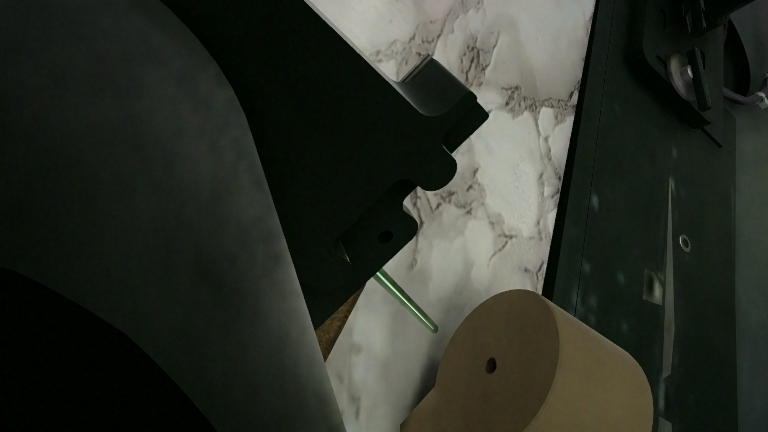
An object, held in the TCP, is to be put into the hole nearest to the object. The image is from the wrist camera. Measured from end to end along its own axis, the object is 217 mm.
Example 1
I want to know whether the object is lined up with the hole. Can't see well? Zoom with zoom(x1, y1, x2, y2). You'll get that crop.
zoom(360, 232, 560, 432)
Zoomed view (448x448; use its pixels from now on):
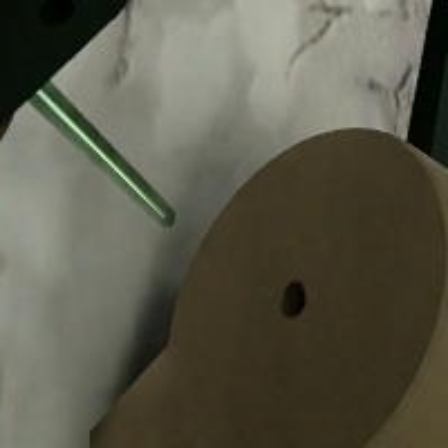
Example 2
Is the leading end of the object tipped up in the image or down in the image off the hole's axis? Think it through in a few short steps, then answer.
Leading end at (172, 223)
10 mm back along its center line: (114, 169)
If it were straight, that would be at (109, 187)
The difference has a component of 18.7 px up in the image
At about 8.52 px/mm, that's 18.7 / 8.52 = 2.2 mm
Its back end leans asin(2.2 / 10) = 13° that way, so its leading end points down in the image
Final answer: down
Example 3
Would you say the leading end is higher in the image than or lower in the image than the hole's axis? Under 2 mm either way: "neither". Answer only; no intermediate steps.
neither
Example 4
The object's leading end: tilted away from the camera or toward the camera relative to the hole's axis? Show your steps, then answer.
If it were straight, the object would be seen about 58° from end-on
It's seen about 67° from end-on
Its back end leans 67 - 58 = 9° away from the camera, so its leading end points toward the camera
Final answer: toward
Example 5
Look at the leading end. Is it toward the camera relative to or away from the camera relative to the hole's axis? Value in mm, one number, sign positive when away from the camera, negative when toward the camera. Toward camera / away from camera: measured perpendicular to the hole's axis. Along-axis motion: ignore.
7.3
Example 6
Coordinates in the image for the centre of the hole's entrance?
(293, 300)
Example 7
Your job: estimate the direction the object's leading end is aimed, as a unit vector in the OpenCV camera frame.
[0.71, 0.68, 0.18]
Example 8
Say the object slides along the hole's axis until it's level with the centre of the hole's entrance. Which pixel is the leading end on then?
(263, 274)
